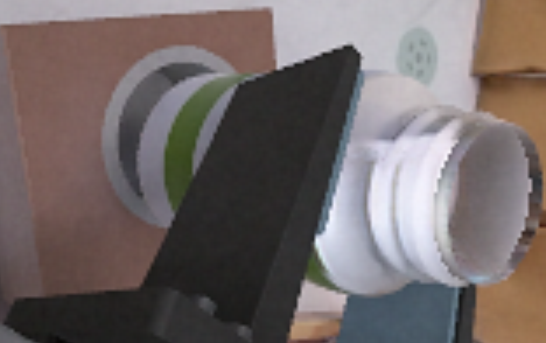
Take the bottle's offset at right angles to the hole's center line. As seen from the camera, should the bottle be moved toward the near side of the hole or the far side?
far
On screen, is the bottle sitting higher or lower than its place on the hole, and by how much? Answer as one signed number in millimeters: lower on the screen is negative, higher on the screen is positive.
-4.8 mm
